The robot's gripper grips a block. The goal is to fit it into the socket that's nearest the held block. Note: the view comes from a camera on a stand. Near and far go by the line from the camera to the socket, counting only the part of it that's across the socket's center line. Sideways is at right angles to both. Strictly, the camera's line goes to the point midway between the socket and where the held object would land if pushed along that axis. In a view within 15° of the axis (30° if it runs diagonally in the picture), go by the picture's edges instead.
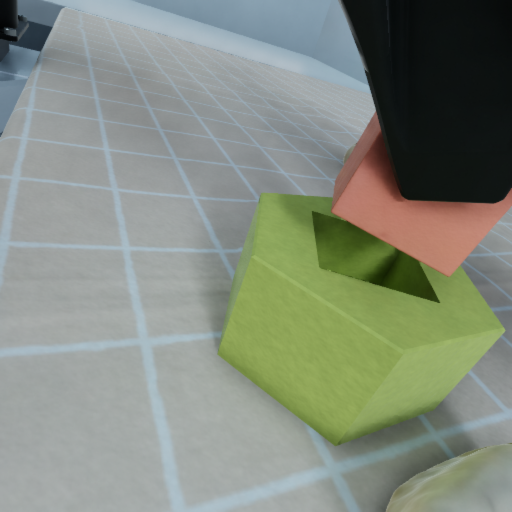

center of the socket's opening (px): [369, 251]
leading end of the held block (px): [384, 223]
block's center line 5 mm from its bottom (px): [394, 209]
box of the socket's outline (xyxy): [311, 210, 441, 303]
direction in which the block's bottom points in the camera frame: [-0.42, 0.78, 0.47]
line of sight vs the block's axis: 76 degrees
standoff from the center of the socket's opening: 10 mm
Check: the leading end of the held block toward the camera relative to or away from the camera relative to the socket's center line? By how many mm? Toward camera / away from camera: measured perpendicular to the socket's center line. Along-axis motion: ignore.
0 mm
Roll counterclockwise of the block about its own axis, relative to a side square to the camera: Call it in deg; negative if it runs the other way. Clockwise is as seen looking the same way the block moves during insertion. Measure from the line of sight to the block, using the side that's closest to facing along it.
14
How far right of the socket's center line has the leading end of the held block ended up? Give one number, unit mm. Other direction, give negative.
0
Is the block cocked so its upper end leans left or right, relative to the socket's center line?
right
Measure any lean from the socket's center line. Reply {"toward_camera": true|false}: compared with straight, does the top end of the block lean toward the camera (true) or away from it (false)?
{"toward_camera": false}
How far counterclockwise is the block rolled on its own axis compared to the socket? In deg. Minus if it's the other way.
-11
